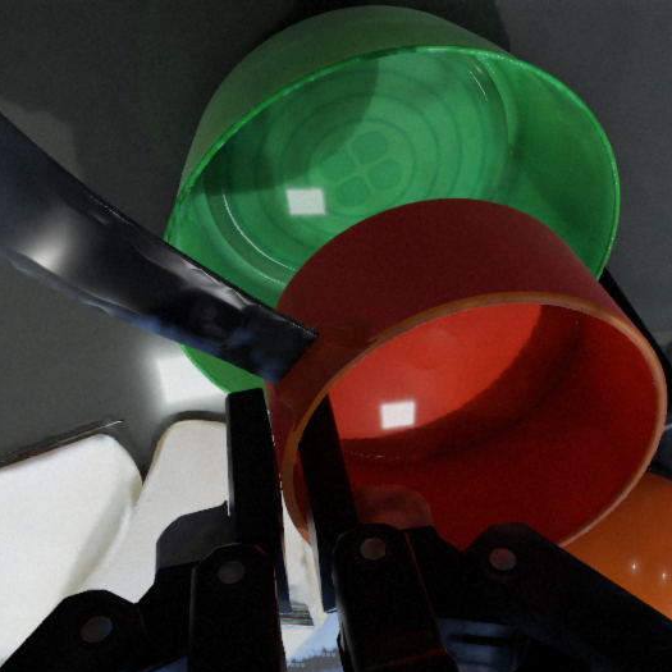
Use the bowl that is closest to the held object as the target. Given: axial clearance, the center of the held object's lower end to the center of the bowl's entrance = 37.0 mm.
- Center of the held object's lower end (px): (421, 338)
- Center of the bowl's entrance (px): (401, 270)
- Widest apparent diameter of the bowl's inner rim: 463 px
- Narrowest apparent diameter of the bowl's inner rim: 350 px
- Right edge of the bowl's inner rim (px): (615, 183)
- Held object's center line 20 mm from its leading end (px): (447, 400)
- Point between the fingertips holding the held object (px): (281, 422)
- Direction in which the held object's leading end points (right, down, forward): [-0.26, -0.63, 0.73]
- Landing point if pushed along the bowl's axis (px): (378, 232)
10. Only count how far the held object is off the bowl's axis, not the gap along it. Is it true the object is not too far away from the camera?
Yes
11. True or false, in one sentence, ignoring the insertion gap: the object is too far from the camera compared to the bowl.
False, it is not too far from the camera.
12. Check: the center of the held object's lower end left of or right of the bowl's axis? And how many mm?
1.8 mm left
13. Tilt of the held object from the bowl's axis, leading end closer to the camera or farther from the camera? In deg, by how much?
7° farther
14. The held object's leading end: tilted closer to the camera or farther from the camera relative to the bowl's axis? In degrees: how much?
7° farther
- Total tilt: 7°
